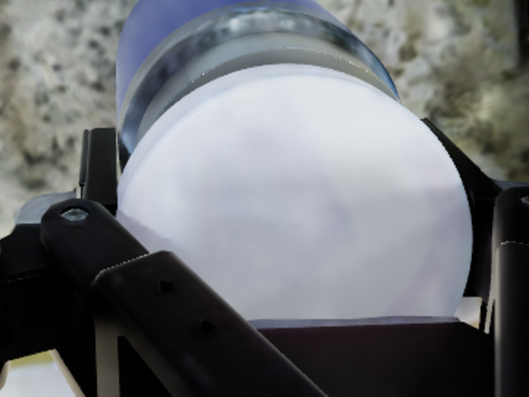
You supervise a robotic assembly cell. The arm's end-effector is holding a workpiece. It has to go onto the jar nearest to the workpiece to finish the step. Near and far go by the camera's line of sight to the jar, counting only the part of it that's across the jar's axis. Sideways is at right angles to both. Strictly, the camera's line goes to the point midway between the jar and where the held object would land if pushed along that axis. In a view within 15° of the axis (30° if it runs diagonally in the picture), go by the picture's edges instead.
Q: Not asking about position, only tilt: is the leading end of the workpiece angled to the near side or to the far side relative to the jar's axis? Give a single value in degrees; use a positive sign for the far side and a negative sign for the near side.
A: 7.9
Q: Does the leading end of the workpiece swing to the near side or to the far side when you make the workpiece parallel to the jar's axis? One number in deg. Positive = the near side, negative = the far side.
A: 7.9
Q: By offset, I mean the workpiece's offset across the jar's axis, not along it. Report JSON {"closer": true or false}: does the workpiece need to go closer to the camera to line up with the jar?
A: {"closer": true}
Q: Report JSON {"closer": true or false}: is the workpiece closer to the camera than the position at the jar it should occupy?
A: {"closer": false}
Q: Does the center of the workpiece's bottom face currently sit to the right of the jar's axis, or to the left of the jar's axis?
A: Left
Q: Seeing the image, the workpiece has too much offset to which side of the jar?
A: The left
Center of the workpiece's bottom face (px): (279, 229)
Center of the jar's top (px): (277, 183)
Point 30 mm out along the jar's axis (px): (320, 269)
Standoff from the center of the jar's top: 8 mm
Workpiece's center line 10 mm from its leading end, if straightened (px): (292, 258)
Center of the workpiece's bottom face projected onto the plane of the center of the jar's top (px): (269, 208)
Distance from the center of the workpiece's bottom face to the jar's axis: 6 mm
